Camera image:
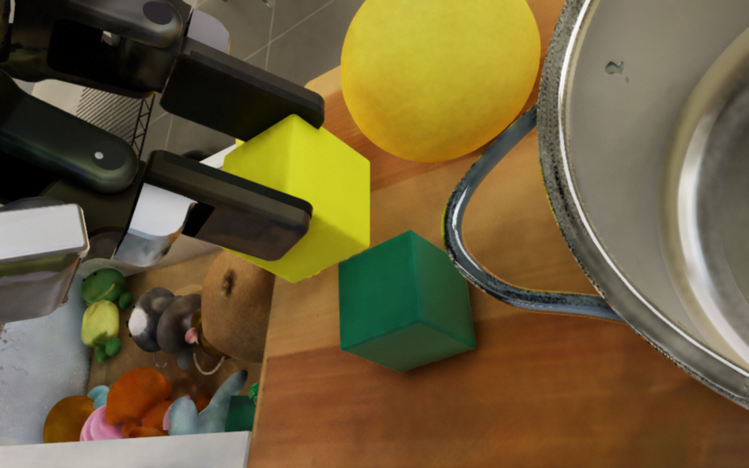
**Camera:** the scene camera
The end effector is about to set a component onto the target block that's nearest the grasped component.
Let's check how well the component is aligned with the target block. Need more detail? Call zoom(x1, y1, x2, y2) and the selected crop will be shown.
zoom(180, 30, 530, 380)
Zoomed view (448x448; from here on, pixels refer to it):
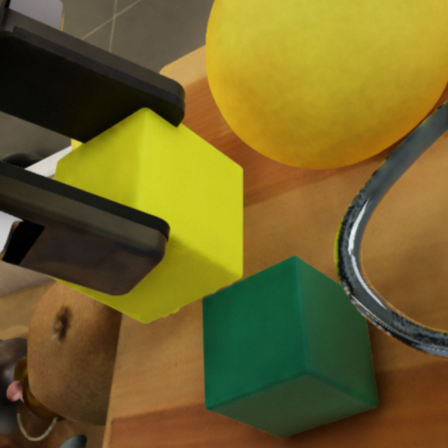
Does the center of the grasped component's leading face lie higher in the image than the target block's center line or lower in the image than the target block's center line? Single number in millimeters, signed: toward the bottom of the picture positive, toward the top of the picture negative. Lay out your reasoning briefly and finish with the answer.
Leading end at (195, 246), target block at (249, 331)
Gap along the axis ≈ 18.2 mm
Pushed straight on, it lands at (248, 277)
Its miss has a component of 47.0 px toward the top of the picture
Scale that way ≈ 4.35 px/mm
Offset = 47.0 / 4.35 = 10.8 mm
Answer: -10.8
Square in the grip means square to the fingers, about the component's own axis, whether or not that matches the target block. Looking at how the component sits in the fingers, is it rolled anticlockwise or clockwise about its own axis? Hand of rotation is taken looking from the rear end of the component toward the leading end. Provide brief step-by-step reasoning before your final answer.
Across its leading end, its midline runs from (193, 304) to (197, 194)
Square in the fingers, that would run from (188, 306) to (201, 192)
So it's rolled about 5° anticlockwise
Answer: Anticlockwise
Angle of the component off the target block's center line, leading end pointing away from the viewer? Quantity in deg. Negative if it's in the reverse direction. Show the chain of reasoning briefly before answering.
Leading end at (195, 246)
20 mm back along its center line: (126, 205)
If it were straight, that would be at (128, 208)
The difference has a component of 3.6 px away from the viewer
At about 2.73 px/mm, that's 3.6 / 2.73 = 1.3 mm
Its rear end leans asin(1.3 / 20) = 4° that way, so its leading end points toward the viewer
Answer: -4
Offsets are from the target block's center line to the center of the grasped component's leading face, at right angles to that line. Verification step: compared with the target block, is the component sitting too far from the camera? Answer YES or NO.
YES
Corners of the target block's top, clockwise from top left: (199, 297), (295, 251), (307, 371), (202, 410)
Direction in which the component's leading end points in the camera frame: [0.66, 0.41, 0.62]
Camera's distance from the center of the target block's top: 18.5 cm
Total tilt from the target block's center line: 4°
